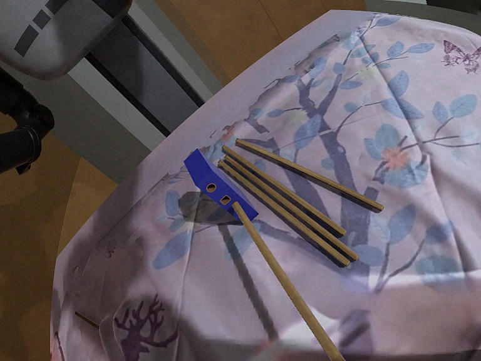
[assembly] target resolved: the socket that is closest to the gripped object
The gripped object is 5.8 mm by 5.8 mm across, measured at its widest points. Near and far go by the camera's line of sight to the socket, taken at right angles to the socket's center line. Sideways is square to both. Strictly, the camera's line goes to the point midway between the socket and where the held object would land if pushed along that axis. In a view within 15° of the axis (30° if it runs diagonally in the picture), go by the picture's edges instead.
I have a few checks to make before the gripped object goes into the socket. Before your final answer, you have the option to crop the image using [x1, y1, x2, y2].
[180, 150, 280, 250]
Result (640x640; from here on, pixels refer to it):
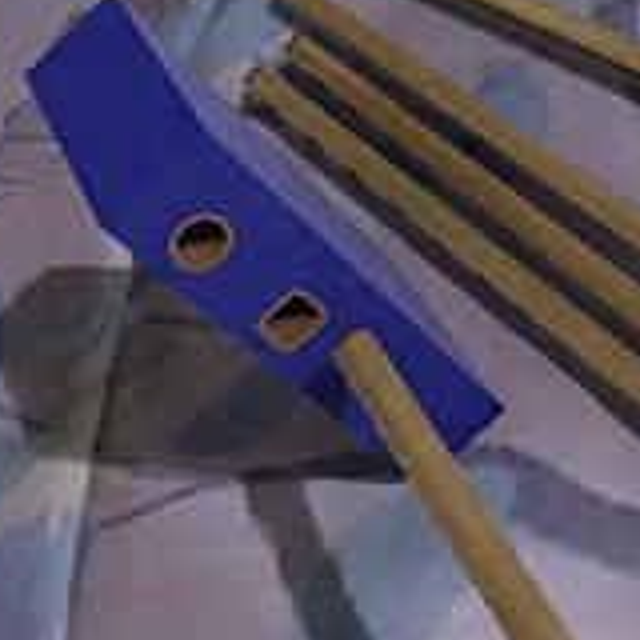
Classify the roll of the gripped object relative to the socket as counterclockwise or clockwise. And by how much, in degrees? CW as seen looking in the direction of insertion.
Hard to tell from this view: probably between 17 degrees clockwise and 13 degrees counterclockwise. I'd look again from closer, or from another side.
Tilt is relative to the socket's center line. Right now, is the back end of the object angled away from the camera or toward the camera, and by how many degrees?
Toward the camera, 4 degrees
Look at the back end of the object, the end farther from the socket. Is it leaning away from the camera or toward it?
Toward it
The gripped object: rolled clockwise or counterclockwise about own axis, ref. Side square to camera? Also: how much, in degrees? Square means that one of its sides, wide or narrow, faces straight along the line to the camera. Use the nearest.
Hard to tell from this view: probably between 7 degrees clockwise and 23 degrees counterclockwise. A closer look or another angle would help.
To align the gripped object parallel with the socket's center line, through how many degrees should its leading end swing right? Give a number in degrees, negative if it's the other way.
-1
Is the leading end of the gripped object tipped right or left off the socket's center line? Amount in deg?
1 degree right
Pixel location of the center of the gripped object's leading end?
(351, 344)
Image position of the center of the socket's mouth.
(292, 321)
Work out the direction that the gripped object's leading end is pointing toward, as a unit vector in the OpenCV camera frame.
[-0.36, -0.47, 0.81]
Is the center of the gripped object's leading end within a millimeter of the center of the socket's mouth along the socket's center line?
No
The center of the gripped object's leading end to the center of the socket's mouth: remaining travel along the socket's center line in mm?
10 mm
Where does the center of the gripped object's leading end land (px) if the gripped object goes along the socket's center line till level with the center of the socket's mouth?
(323, 303)
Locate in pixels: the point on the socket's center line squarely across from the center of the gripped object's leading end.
(319, 363)
